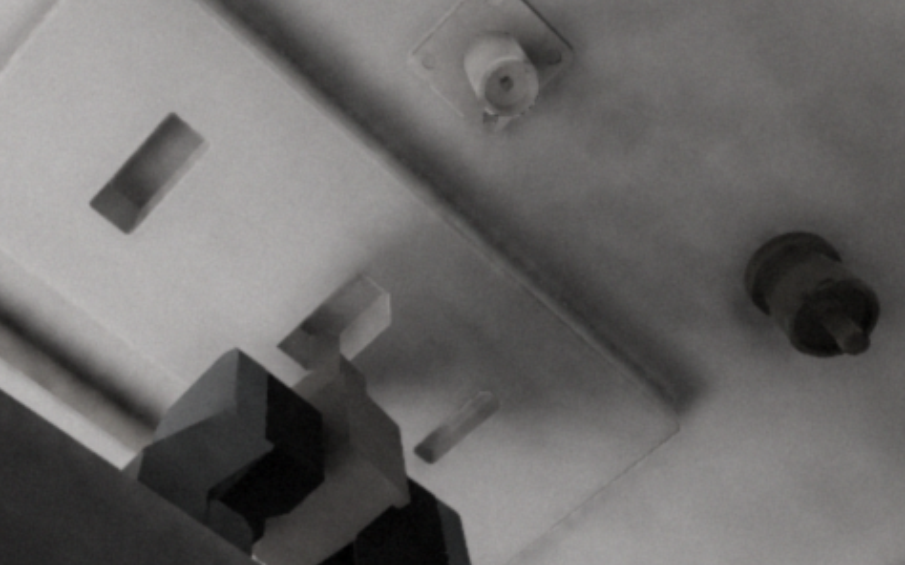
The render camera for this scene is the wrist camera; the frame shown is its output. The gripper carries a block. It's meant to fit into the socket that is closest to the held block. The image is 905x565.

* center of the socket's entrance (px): (339, 328)
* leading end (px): (315, 399)
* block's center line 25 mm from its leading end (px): (317, 511)
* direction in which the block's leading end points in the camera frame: [-0.03, -0.41, 0.91]
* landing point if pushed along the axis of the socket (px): (316, 374)
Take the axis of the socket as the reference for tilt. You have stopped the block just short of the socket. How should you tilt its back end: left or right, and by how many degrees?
Left, 2°
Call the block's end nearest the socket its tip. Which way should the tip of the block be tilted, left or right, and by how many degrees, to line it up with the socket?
Right, 2 degrees
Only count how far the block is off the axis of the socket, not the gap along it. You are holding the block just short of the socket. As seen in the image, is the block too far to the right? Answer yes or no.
No
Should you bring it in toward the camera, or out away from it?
In toward the camera
